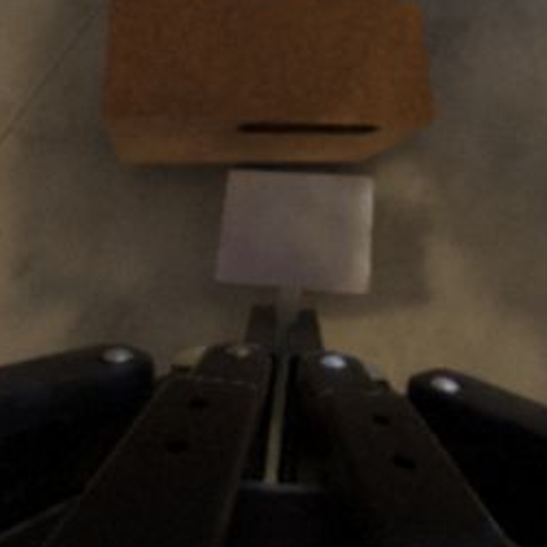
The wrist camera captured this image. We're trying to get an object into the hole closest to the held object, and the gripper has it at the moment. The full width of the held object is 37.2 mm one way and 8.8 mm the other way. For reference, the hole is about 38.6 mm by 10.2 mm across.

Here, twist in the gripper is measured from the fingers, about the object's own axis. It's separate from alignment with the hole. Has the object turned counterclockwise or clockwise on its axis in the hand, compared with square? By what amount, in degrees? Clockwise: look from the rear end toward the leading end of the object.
counterclockwise, 14 degrees
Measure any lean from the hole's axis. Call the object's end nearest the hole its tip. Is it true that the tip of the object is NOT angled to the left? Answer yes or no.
yes
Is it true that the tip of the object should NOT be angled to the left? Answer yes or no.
no
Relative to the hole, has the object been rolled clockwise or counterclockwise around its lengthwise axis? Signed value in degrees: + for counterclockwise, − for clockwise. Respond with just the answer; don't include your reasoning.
25
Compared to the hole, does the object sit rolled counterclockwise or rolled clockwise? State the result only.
counterclockwise
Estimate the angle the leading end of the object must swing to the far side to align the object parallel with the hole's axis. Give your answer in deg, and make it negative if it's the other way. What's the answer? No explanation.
0
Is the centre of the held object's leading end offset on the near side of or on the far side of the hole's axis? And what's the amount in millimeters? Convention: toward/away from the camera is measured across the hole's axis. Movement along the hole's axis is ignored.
Unclear from this view: probably between 6 mm to the near side and 4 mm to the far side. I'd look again from closer, or from another side.
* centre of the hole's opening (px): [310, 128]
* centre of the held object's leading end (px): [300, 175]
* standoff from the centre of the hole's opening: 12 mm
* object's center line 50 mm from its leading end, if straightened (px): [309, 400]
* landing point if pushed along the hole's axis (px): [298, 129]
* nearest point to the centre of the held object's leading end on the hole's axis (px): [312, 174]
